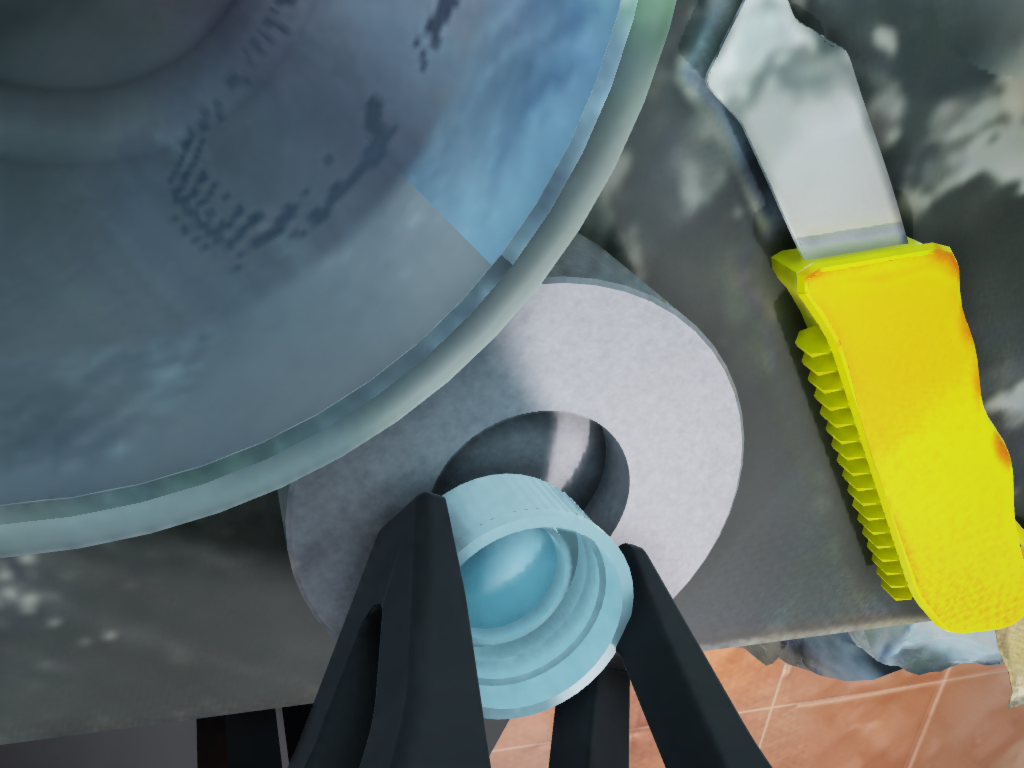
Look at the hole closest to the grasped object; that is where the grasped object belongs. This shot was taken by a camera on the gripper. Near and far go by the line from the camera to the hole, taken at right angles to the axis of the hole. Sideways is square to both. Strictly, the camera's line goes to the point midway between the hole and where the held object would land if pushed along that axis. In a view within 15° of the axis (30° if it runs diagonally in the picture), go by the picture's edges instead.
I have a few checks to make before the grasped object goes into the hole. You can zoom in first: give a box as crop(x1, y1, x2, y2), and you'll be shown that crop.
crop(210, 308, 670, 768)
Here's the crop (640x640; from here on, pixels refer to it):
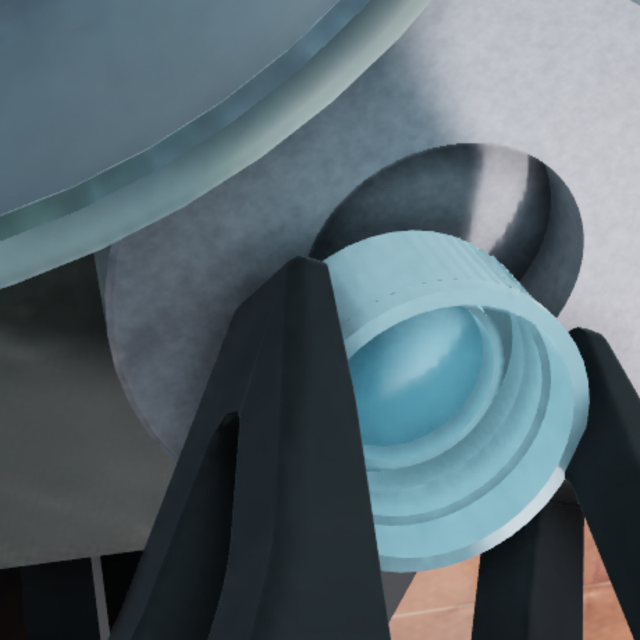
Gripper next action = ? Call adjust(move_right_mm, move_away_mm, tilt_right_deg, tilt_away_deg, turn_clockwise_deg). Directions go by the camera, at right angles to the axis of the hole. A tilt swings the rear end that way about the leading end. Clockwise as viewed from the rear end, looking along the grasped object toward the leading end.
adjust(9.4, -3.5, -5, 5, 0)
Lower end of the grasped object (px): [391, 354]
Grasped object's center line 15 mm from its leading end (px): [439, 429]
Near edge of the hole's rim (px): [392, 162]
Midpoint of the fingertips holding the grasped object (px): [425, 316]
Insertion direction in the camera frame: [-0.30, -0.44, 0.85]
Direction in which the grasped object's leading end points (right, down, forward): [-0.34, -0.32, 0.88]
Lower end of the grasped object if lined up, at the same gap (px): [456, 290]
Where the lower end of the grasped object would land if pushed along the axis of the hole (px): [382, 336]
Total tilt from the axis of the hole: 7°
